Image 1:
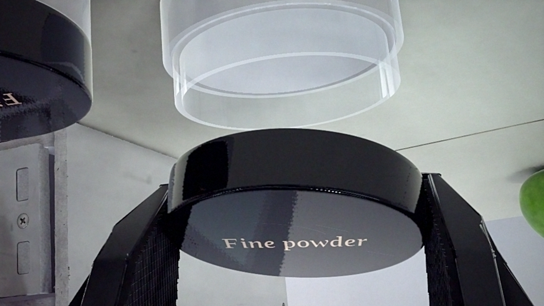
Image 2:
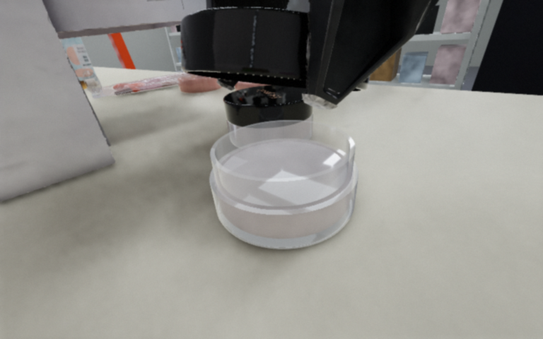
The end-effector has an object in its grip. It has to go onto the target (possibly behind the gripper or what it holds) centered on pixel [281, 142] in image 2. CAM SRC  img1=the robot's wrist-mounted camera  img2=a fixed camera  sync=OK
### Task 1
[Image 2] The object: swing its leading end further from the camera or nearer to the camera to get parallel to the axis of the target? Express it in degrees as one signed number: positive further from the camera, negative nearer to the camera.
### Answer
12
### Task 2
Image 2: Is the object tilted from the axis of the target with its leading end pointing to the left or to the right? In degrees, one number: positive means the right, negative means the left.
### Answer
-9
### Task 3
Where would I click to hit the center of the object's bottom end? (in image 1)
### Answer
(295,189)
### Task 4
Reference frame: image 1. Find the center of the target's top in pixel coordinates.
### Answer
(287,97)
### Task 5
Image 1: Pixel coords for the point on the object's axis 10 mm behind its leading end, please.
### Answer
(294,234)
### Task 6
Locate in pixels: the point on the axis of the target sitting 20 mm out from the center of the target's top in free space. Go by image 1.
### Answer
(297,189)
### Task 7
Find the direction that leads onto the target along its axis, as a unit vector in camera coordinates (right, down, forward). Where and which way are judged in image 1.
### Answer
[-0.09, -0.97, 0.24]
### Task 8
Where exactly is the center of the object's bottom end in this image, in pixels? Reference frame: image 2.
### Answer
(274,82)
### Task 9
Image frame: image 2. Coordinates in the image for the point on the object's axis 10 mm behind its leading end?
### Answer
(278,45)
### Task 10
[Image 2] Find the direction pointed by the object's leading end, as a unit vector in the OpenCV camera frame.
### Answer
[-0.10, 0.95, 0.31]
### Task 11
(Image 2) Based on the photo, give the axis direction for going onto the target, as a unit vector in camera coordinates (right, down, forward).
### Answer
[0.07, 0.86, 0.50]
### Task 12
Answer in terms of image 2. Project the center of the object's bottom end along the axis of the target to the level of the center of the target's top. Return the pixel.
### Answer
(278,143)
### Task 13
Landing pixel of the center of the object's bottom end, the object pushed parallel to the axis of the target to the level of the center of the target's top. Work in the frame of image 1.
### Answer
(286,99)
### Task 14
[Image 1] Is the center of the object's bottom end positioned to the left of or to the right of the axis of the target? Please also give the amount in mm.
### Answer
left, 0.3 mm
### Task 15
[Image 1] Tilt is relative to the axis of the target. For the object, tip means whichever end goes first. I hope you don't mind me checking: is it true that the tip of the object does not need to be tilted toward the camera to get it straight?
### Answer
No
